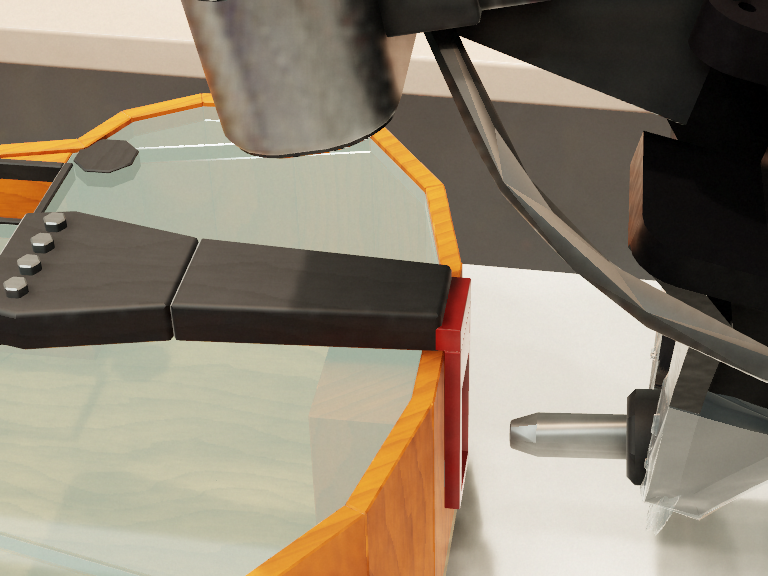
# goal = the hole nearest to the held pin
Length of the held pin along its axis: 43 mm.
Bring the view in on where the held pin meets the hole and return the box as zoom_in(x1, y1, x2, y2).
zoom_in(400, 250, 680, 530)
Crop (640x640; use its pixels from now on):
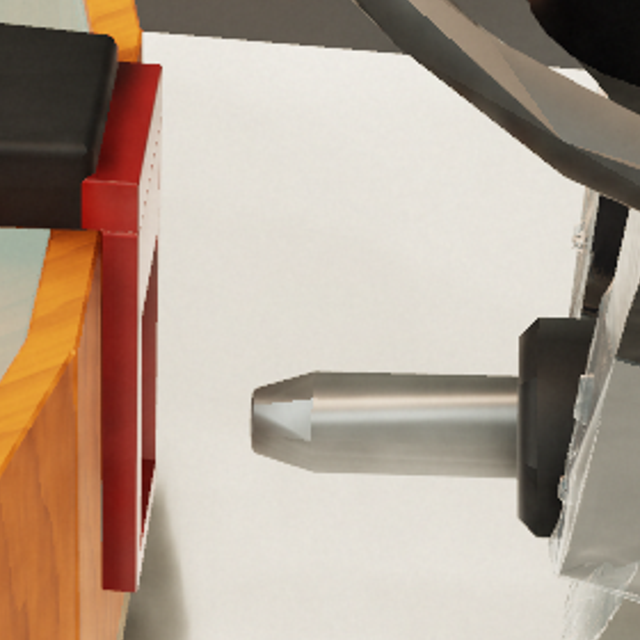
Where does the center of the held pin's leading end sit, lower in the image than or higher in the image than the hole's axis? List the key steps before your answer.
Leading end at (252, 421), hole at (147, 390)
Gap along the axis ≈ 9.1 mm
Pushed straight in, it lands at (139, 411)
Its miss has a component of 20.9 px down in the image
Scale that way ≈ 12.32 px/mm
Offset = 20.9 / 12.32 = 1.7 mm
Answer: lower
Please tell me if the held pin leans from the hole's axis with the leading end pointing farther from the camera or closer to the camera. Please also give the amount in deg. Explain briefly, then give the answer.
If it were straight, the held pin would be seen about 88° from end-on
It's seen about 85° from end-on
Its tail end leans 88 - 85 = 3° closer to the camera, so its leading end points farther from the camera
Answer: farther, 3 degrees
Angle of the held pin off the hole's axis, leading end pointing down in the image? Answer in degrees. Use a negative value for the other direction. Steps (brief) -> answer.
Leading end at (252, 421)
20 mm back along its center line: (505, 427)
If it were straight, that would be at (504, 442)
The difference has a component of 15.1 px up in the image
At about 12.68 px/mm, that's 15.1 / 12.68 = 1.2 mm
Its tail end leans asin(1.2 / 20) = 3° that way, so its leading end points down in the image
Answer: 3
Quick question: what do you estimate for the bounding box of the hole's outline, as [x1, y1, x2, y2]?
[139, 236, 156, 541]
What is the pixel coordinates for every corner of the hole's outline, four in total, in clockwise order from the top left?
(156, 236), (152, 459), (139, 541), (142, 316)
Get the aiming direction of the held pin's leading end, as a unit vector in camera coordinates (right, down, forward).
[-0.99, -0.01, 0.17]
